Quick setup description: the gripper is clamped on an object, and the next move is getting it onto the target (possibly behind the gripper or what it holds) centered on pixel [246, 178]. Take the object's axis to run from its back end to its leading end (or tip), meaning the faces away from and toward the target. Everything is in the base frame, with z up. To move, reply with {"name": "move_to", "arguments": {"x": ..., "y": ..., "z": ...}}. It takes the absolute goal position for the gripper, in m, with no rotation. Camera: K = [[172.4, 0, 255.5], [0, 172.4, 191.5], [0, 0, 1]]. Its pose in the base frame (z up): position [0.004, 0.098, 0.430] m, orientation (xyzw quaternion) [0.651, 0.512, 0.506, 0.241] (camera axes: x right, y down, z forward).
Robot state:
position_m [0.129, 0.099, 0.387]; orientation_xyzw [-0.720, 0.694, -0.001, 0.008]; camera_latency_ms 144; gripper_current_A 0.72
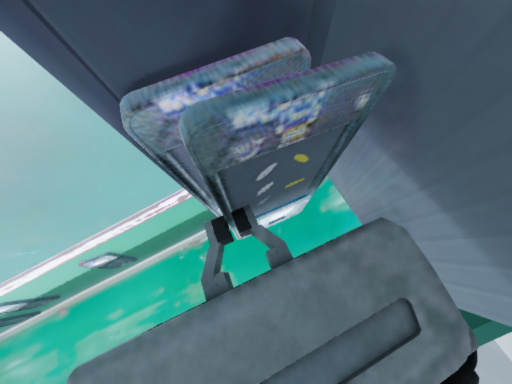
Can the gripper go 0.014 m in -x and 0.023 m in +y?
{"name": "move_to", "arguments": {"x": 0.115, "y": 0.122, "z": 0.387}}
